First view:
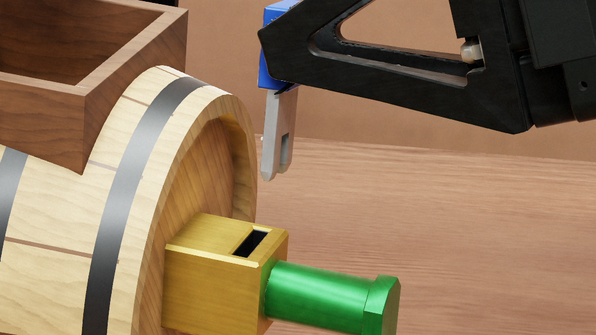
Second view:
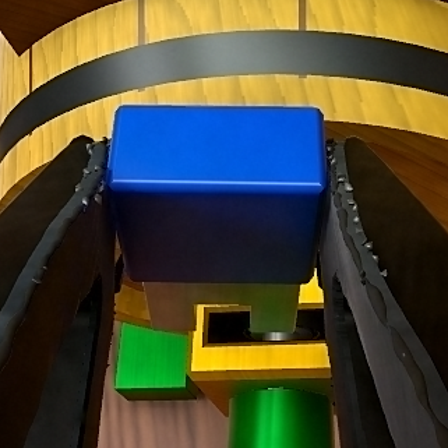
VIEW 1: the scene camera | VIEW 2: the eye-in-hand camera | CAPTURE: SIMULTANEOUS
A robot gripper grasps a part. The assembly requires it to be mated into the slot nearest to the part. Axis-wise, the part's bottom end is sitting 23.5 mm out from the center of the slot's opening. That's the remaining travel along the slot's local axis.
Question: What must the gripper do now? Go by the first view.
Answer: Swing the part's rear end 11.8° nearer to the camera, pivoting on its lower end. Shift the part 6 mm to the left and 4 mm further from the camera. Then guide it straight in.

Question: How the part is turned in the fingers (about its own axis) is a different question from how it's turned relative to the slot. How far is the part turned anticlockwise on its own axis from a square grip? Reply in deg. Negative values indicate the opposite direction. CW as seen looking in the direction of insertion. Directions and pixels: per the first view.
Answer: -1.0
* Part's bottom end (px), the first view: (275, 176)
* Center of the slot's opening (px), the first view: (250, 241)
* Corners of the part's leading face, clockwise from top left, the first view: (260, 181), (279, 170), (288, 171), (270, 182)
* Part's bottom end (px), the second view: (223, 324)
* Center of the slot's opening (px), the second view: (267, 324)
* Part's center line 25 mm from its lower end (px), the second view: (221, 251)
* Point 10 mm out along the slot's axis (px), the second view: (256, 305)
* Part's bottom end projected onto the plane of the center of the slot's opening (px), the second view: (254, 369)
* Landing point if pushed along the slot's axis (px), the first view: (269, 248)

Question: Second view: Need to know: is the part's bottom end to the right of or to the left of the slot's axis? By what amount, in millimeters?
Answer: 2 mm left

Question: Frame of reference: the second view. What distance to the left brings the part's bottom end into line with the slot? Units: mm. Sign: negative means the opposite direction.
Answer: -2

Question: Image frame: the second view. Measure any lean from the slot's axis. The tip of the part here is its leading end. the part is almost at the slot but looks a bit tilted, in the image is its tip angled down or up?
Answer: its tip is angled down.
